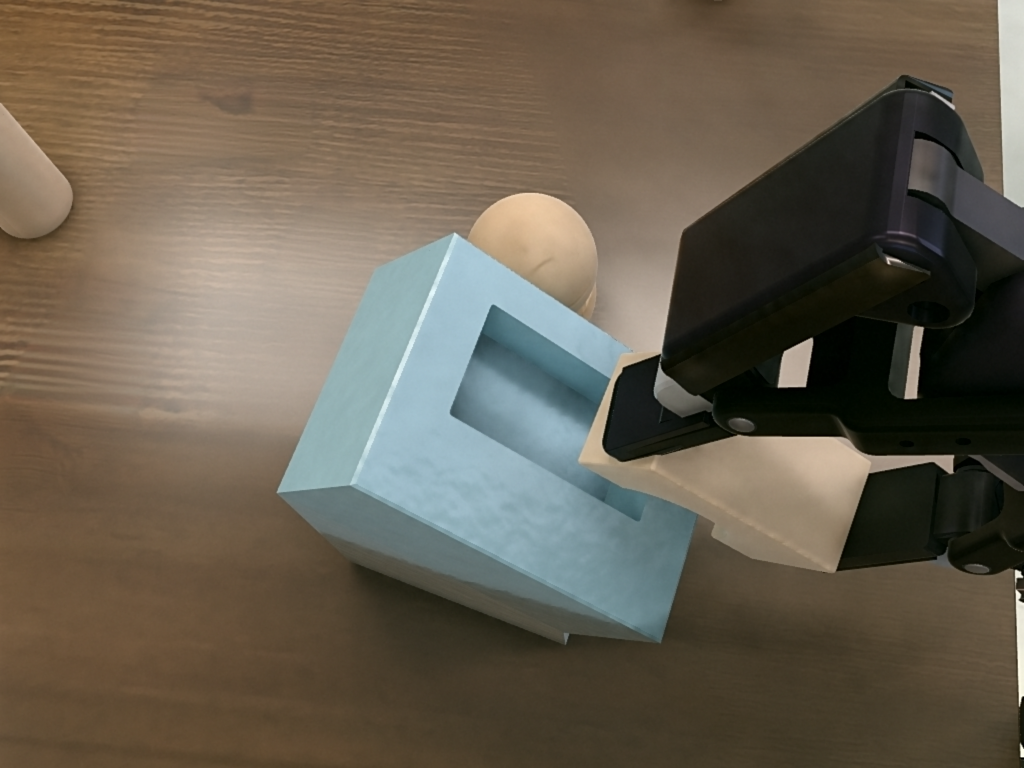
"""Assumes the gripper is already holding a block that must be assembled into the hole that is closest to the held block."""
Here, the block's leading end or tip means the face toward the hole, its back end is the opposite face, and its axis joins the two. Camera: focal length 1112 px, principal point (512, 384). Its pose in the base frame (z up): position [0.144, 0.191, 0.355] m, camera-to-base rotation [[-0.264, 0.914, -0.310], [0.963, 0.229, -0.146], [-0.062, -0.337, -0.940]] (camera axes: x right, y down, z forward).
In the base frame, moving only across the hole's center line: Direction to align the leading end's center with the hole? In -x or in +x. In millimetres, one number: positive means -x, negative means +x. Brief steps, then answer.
Move down in the image ≈ -14.3 mm, along [0.89, 0.35, -0.28]
Move away from the camera ≈ -25.9 mm, along [-0.45, 0.70, -0.56]
x: -14.3 × 0.89 + -25.9 × -0.45 = -1.1 mm
Answer: +1.1
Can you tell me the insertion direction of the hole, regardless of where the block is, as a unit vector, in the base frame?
[0.00, -0.63, -0.78]
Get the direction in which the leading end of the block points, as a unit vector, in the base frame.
[-0.13, -0.61, -0.78]
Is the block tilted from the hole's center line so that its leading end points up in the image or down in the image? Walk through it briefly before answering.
Leading end at (688, 459)
20 mm back along its center line: (742, 463)
If it were straight, that would be at (746, 454)
The difference has a component of 9.1 px down in the image
At about 4.26 px/mm, that's 9.1 / 4.26 = 2.1 mm
Its back end leans asin(2.1 / 20) = 6° that way, so its leading end points up in the image
Answer: Up
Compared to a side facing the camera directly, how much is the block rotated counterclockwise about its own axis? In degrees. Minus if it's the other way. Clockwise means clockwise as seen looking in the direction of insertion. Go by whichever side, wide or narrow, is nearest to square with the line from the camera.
-21
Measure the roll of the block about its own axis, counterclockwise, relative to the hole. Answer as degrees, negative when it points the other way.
+1
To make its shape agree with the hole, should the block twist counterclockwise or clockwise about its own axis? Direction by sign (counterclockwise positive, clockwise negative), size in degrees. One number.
-1
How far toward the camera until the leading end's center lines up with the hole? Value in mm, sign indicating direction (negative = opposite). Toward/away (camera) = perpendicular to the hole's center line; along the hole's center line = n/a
+25.9
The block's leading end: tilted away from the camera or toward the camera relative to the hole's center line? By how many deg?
Away, 4°
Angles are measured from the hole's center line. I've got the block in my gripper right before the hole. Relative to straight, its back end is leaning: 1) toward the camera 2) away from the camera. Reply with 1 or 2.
1
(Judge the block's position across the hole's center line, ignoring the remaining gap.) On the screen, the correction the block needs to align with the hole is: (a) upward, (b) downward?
(a) upward
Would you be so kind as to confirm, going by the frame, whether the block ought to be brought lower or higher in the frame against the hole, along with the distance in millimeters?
Higher, 14.3 mm
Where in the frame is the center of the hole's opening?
(568, 416)
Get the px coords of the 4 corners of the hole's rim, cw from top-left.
(491, 302), (672, 418), (639, 522), (448, 414)
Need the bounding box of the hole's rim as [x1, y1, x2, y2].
[448, 302, 672, 522]
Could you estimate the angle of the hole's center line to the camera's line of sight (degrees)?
37°
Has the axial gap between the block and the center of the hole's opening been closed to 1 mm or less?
No
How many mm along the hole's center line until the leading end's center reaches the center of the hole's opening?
13.0 mm
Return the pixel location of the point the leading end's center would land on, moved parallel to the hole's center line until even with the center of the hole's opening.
(654, 462)
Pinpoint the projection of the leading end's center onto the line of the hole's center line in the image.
(600, 411)
